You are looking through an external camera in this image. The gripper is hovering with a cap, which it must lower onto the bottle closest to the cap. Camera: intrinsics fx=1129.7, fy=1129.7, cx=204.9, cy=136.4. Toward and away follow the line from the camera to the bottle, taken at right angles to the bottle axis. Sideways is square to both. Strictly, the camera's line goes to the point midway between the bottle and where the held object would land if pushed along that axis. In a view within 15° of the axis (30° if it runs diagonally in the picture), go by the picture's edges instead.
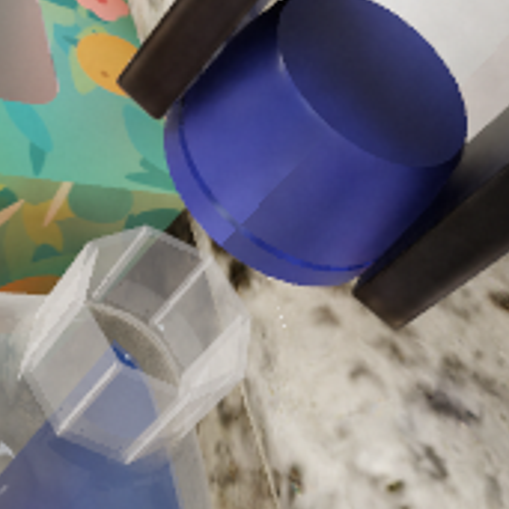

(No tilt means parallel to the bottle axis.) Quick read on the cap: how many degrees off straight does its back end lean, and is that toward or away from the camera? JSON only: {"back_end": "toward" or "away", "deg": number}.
{"back_end": "toward", "deg": 4}
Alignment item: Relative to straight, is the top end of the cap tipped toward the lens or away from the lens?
The top end is tipped 4° toward the lens.
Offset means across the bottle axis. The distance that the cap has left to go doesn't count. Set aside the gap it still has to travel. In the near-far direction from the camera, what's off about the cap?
It's too far from the camera.
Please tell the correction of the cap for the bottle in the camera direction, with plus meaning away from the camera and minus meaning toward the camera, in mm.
-10.1 mm
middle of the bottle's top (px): (167, 309)
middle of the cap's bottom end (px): (274, 178)
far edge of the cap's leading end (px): (327, 119)
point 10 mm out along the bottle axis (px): (204, 265)
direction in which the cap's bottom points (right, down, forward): [-0.47, 0.57, 0.68]
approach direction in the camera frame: [-0.48, 0.62, 0.62]
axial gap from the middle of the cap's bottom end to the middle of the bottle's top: 19.4 mm
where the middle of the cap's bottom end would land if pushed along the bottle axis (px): (199, 265)
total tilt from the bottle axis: 4°
